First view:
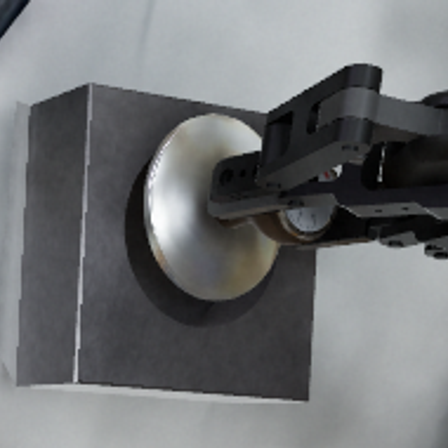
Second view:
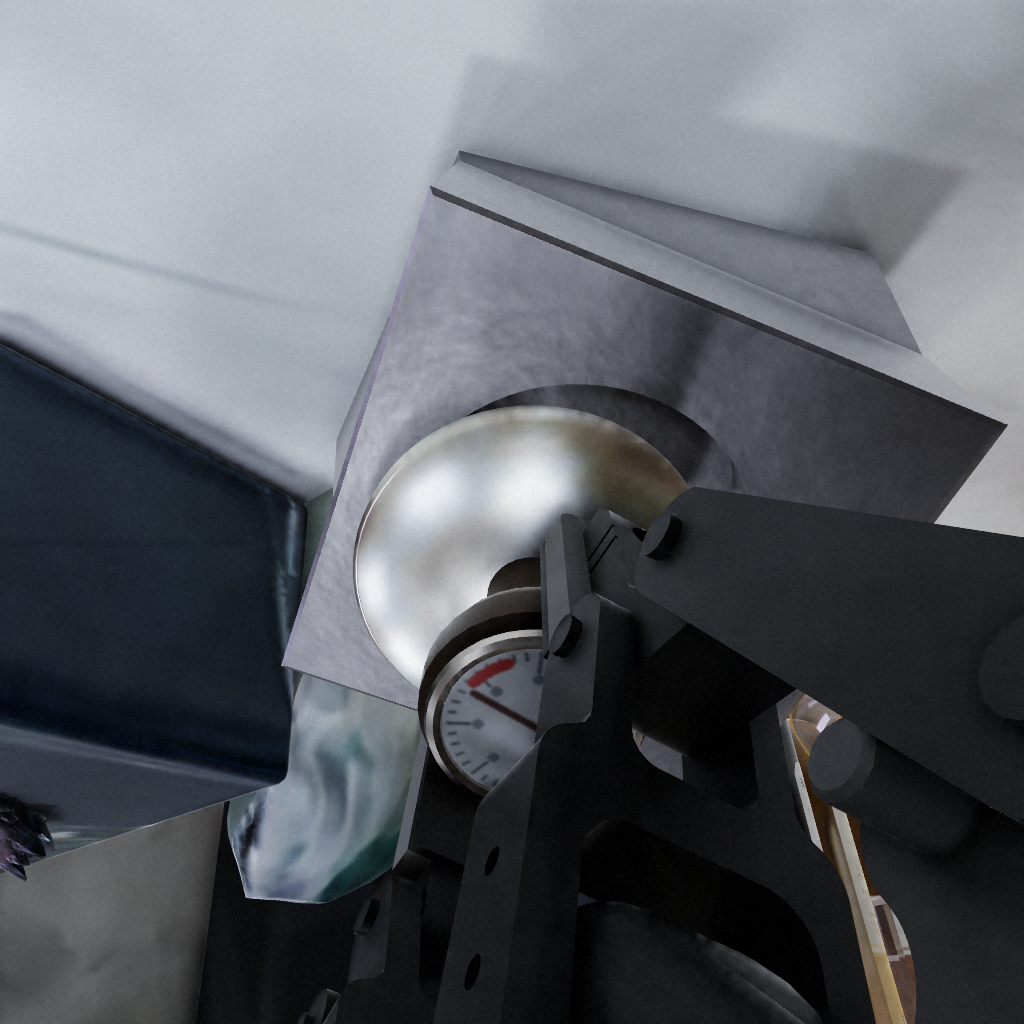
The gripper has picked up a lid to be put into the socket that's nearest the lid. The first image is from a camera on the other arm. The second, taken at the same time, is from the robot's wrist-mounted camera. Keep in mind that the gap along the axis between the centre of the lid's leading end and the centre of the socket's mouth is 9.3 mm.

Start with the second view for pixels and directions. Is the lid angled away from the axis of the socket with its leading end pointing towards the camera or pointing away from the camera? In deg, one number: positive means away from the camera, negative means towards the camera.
5
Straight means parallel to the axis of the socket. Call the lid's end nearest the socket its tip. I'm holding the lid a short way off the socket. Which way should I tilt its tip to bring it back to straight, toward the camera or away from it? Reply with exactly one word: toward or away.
toward
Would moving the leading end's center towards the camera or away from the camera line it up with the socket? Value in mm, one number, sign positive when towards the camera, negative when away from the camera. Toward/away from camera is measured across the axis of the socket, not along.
0.1
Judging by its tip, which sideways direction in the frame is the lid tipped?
Left
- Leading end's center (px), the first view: [213, 208]
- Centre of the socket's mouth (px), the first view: [203, 232]
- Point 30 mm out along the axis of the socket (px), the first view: [254, 222]
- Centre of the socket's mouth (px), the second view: [573, 553]
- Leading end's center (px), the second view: [532, 576]
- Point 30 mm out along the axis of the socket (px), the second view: [574, 641]
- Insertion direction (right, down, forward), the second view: [0.07, -0.48, 0.87]
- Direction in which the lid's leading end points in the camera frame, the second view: [0.02, -0.40, 0.91]
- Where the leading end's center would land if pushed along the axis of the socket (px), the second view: [533, 552]
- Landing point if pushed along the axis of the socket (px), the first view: [198, 211]
